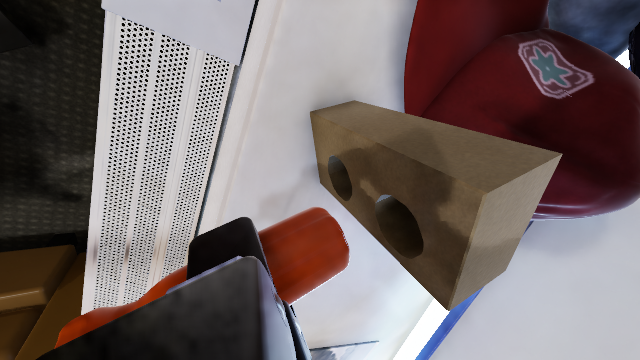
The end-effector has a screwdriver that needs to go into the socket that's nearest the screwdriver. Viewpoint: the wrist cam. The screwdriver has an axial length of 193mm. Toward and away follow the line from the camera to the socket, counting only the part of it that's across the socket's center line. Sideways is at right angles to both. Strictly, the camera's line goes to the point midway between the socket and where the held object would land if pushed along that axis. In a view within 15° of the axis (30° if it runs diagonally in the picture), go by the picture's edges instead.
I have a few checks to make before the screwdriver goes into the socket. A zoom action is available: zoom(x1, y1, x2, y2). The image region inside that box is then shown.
zoom(270, 100, 490, 320)
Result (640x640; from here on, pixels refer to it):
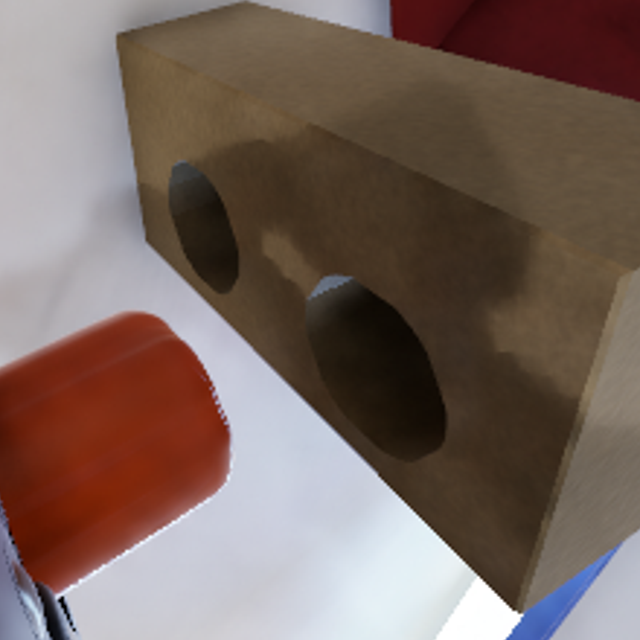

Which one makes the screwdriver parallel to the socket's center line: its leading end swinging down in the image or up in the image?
down

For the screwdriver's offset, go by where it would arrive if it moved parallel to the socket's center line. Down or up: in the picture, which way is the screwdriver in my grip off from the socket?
up

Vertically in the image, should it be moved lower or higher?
Lower
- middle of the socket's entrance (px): (367, 368)
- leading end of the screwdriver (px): (189, 389)
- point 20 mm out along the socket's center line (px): (260, 421)
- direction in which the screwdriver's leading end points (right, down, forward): [0.86, -0.37, 0.35]
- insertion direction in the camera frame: [0.89, -0.33, 0.31]
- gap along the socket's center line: 28.1 mm
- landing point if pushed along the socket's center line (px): (342, 318)
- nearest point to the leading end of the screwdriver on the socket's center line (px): (213, 444)
